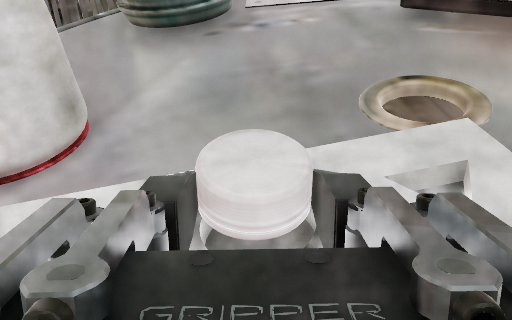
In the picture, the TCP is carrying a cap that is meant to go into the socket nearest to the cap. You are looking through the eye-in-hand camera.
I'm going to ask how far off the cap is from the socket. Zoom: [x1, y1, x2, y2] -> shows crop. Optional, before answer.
[140, 100, 360, 320]
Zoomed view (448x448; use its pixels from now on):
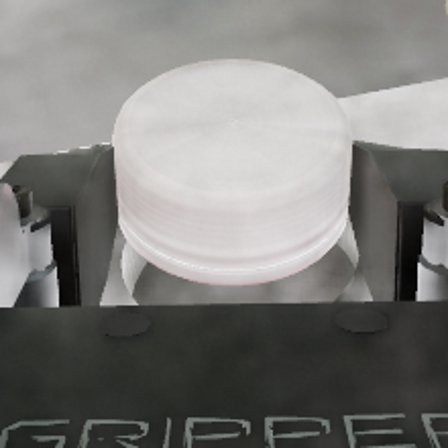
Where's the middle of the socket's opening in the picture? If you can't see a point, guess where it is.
(239, 247)
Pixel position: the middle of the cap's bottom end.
(232, 199)
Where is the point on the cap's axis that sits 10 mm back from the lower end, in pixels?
(232, 158)
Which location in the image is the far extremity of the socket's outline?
(230, 174)
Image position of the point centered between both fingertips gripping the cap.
(231, 148)
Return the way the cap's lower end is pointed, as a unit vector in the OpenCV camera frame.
[0.00, 0.78, 0.62]
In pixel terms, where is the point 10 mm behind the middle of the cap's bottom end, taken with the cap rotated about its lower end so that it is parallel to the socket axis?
(227, 156)
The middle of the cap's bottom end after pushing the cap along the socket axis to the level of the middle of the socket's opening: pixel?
(235, 226)
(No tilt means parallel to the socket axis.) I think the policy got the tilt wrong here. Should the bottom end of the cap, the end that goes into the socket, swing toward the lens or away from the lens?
toward
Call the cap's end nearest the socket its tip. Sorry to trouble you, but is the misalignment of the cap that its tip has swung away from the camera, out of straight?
Yes
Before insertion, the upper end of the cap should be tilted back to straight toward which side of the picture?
Left
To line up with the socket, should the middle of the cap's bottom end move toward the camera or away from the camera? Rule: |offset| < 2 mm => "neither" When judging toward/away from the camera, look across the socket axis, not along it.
Toward
